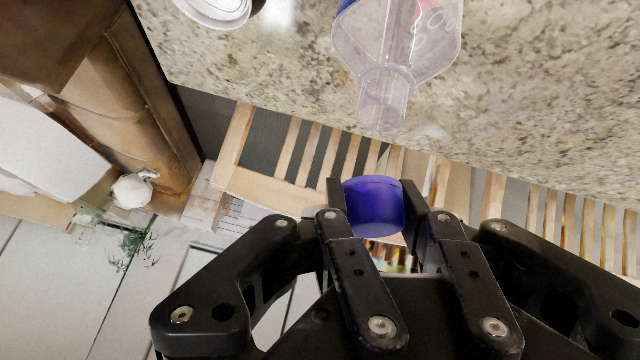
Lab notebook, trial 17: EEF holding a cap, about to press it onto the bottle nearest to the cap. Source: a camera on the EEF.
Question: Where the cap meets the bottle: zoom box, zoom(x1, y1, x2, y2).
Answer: zoom(270, 70, 480, 280)
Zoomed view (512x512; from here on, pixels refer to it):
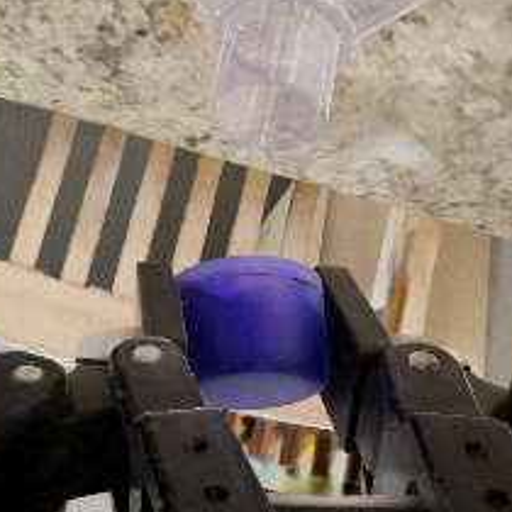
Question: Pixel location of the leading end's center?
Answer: [242, 288]
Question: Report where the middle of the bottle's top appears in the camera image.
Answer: [266, 117]
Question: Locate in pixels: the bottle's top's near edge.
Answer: [273, 79]
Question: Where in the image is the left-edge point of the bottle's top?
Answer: [206, 107]
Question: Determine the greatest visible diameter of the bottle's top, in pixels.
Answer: 121
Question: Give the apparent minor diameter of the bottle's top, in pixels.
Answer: 71
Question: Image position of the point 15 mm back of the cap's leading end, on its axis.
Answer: [247, 358]
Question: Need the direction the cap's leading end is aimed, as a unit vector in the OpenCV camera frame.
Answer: [0.00, -0.90, 0.43]
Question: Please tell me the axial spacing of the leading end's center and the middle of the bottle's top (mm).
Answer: 36
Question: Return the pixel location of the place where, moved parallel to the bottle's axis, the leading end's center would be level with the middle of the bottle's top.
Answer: [269, 142]
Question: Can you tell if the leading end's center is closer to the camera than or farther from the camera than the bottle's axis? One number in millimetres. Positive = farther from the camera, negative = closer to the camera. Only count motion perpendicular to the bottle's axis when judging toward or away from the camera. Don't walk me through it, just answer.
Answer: 9
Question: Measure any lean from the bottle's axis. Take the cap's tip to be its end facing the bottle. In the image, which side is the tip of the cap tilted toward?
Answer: Left
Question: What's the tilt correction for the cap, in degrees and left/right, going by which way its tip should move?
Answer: 13° right
